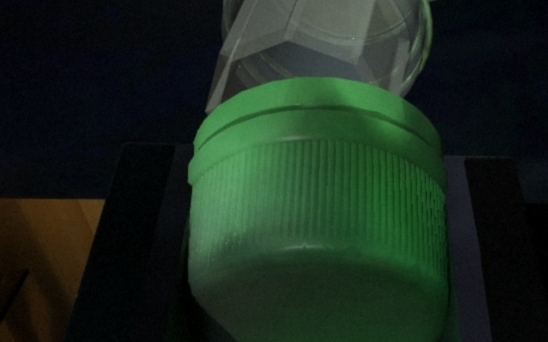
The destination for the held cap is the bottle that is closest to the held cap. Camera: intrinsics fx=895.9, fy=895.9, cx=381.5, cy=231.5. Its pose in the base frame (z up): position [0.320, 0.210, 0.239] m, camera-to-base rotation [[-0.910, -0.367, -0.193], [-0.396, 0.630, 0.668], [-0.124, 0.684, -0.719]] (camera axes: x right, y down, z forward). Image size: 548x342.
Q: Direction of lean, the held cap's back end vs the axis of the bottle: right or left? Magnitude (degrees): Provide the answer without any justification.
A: 12 degrees right
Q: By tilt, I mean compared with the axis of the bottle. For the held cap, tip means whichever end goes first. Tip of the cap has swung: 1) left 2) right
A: 1
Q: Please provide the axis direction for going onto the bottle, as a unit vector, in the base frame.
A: [0.00, 0.00, -1.00]
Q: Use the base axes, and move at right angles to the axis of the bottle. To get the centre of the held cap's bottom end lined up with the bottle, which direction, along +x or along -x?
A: +x
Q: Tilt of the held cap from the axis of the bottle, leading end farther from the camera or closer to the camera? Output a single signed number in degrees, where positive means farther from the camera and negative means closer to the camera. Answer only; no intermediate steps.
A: -10
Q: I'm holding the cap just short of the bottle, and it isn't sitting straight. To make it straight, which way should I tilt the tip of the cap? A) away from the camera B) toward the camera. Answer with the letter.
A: A
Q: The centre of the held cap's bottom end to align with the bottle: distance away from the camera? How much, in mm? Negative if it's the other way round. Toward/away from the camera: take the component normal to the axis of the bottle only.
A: 1
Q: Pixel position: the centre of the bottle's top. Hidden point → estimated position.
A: (298, 113)
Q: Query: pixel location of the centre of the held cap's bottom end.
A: (319, 162)
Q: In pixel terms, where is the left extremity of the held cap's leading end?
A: (192, 144)
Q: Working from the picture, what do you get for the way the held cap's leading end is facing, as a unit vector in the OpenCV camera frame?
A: [-0.03, -0.83, 0.55]
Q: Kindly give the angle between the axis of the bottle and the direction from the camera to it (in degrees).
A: 38
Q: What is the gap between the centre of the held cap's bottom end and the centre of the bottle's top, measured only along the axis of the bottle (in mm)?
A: 8
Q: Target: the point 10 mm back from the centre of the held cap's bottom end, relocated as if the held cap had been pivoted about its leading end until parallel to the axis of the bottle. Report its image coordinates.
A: (300, 230)
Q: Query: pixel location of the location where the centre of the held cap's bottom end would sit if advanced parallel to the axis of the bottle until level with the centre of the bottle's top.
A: (332, 114)
